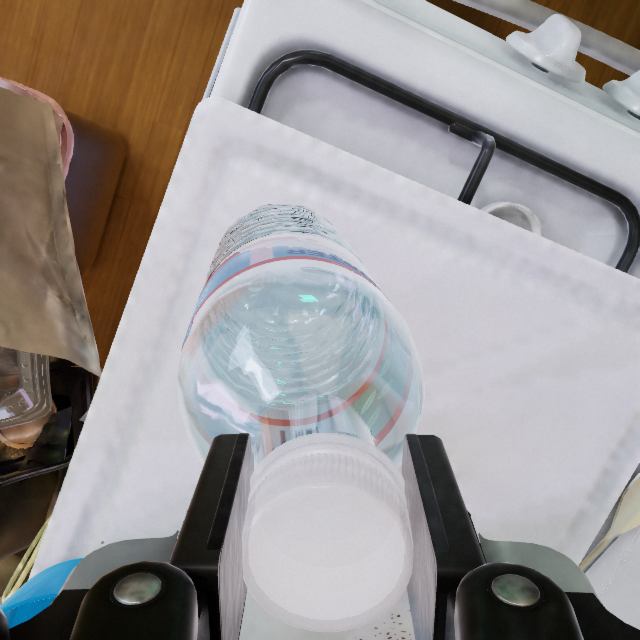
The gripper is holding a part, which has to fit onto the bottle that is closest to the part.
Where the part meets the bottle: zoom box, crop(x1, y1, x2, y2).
crop(190, 390, 440, 640)
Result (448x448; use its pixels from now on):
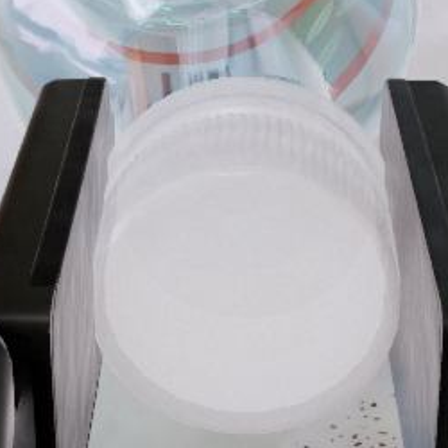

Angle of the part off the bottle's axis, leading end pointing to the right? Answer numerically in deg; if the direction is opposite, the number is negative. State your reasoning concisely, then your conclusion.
Leading end at [245, 211]
10 mm back along its center line: [244, 273]
If it were straight, that would be at [258, 274]
The difference has a component of 13.2 px to the left
At about 11.41 px/mm, that's 13.2 / 11.41 = 1.2 mm
Its back end leans asin(1.2 / 10) = 7° that way, so its leading end points to the right
=> 7

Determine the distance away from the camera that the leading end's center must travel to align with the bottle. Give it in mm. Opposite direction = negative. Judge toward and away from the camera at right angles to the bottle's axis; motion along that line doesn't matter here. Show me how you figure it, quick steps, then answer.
Leading end at [245, 211], bottle at [234, 178]
Gap along the axis ≈ 8.6 mm
Pushed straight on, it lands at [236, 164]
Its miss has a component of 12.6 px nearer to the camera
Scale that way ≈ 8.55 px/mm
Offset = 12.6 / 8.55 = 1.5 mm
=> 1.5

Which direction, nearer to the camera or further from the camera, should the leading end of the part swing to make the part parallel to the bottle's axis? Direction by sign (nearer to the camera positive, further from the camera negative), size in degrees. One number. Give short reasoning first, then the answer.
If it were straight, the part would be seen about 33° from end-on
It's seen about 32° from end-on
Its back end leans 33 - 32 = 1° nearer to the camera, so its leading end points further from the camera
=> 1

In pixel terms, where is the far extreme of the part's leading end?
[269, 336]

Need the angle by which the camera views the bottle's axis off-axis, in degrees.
31

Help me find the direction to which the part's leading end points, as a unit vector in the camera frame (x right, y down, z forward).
[0.02, -0.27, 0.96]

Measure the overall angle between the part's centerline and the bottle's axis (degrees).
7

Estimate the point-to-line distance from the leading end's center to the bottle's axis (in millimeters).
1.5
